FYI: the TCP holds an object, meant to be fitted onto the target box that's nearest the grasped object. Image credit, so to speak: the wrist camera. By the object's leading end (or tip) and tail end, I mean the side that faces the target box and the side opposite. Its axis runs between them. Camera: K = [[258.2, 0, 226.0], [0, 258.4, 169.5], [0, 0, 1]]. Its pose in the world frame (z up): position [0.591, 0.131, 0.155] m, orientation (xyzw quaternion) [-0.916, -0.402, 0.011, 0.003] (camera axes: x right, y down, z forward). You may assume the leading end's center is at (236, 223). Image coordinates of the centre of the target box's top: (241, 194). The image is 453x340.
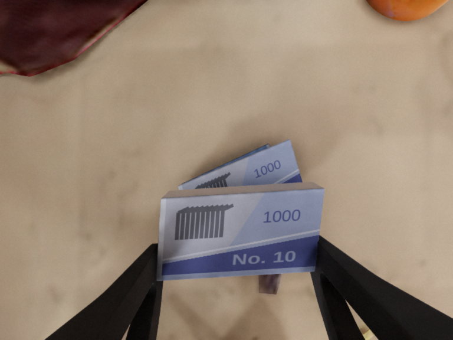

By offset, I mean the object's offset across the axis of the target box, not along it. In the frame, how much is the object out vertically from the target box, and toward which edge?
10.9 mm, toward the bottom edge
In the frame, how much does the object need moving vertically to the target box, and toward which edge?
10.9 mm, toward the top edge
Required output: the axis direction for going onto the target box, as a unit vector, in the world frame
[0.00, 0.00, -1.00]
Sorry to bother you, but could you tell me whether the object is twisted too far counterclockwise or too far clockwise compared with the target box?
Clockwise
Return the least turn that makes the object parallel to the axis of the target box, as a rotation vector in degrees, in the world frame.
[-5, -8, 0]
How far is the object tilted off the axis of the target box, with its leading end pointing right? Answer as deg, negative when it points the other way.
-2
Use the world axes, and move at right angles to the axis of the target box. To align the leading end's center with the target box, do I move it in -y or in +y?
+y
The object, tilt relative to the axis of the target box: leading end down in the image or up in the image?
Up
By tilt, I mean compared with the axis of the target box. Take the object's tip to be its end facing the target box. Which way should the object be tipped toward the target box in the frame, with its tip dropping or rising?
dropping
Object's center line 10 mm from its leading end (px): (238, 232)
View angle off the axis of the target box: 5°
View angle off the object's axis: 20°
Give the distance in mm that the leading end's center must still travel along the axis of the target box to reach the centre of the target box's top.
Can't tell exactly when looking along the axis: roughly 17 to 31 mm. A look from the side would settle it.
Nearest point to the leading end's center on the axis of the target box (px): (243, 197)
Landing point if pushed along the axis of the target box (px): (235, 216)
